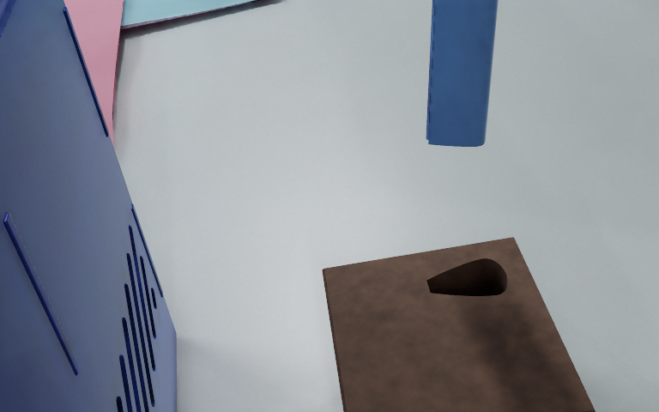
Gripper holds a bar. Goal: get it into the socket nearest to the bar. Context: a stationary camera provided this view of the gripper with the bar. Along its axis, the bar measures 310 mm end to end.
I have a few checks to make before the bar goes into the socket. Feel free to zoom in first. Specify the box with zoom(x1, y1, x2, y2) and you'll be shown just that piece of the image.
zoom(259, 0, 659, 400)
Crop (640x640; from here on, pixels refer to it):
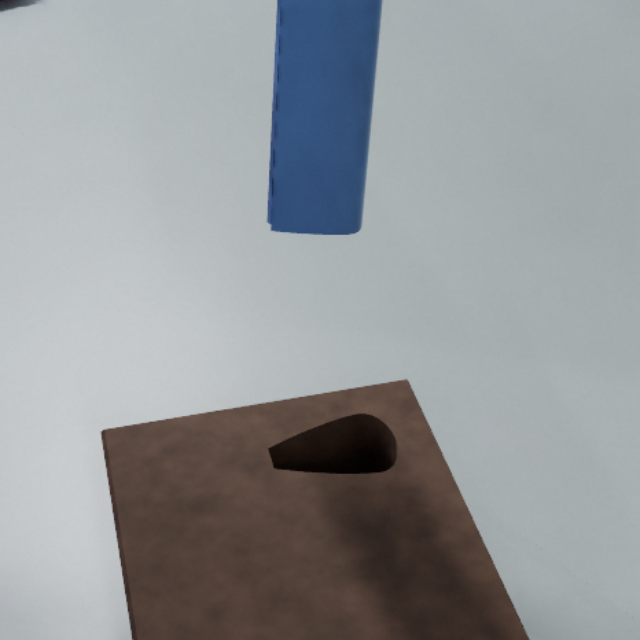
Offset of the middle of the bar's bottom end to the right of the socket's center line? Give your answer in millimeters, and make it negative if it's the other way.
-1.4
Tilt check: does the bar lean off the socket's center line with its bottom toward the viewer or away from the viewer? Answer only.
toward
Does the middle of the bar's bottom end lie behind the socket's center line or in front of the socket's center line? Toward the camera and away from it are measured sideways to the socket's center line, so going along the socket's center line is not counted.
behind
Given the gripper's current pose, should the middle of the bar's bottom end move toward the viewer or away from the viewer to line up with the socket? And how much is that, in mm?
toward, 12.8 mm
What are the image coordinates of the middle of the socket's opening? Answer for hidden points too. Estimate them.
(333, 448)
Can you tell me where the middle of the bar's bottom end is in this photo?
(315, 223)
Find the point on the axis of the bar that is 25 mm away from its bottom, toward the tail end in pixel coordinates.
(327, 48)
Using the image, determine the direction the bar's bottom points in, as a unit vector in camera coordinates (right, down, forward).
[0.02, 0.84, 0.55]
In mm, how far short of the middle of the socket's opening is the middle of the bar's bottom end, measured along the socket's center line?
29.8 mm
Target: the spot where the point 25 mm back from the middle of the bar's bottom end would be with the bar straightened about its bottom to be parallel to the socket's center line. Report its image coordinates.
(308, 54)
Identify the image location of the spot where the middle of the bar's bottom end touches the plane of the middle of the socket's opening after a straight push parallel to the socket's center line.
(321, 390)
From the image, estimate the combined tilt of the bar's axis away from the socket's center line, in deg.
7 degrees
